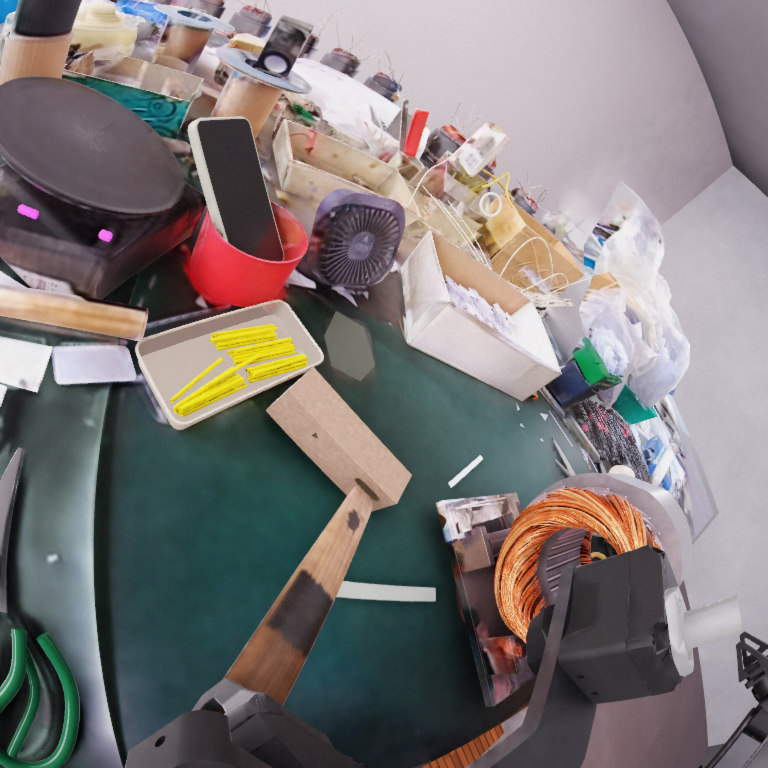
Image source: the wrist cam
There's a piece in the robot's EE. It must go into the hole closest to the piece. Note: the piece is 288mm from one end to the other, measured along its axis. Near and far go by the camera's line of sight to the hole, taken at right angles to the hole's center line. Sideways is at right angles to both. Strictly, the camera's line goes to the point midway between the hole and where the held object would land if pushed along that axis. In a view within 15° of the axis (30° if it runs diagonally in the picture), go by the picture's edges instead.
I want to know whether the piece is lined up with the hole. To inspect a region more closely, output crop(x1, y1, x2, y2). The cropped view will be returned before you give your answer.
crop(280, 450, 420, 590)
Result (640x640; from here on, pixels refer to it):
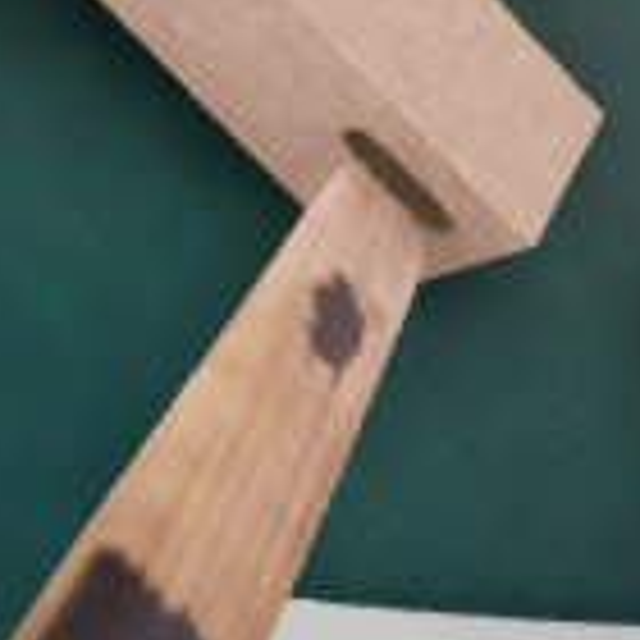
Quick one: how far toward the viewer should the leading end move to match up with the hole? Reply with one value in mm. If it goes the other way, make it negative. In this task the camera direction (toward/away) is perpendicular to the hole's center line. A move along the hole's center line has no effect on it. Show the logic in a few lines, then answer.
Leading end at (390, 199), hole at (399, 182)
Gap along the axis ≈ 3.6 mm
Pushed straight in, it lands at (399, 184)
Its miss has a component of 1.5 px away from the viewer
Scale that way ≈ 3.4 px/mm
Offset = 1.5 / 3.4 = 0.4 mm
Final answer: +0.4
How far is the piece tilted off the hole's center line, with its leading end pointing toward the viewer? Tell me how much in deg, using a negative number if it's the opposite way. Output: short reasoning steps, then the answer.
If it were straight, the piece would be seen about 56° from end-on
It's seen about 33° from end-on
Its back end leans 56 - 33 = 23° toward the viewer, so its leading end points away from the viewer
Final answer: -23
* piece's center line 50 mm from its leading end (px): (301, 364)
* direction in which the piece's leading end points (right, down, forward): [0.21, -0.22, 0.95]
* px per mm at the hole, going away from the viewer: 3.4
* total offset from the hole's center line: 0.5 mm
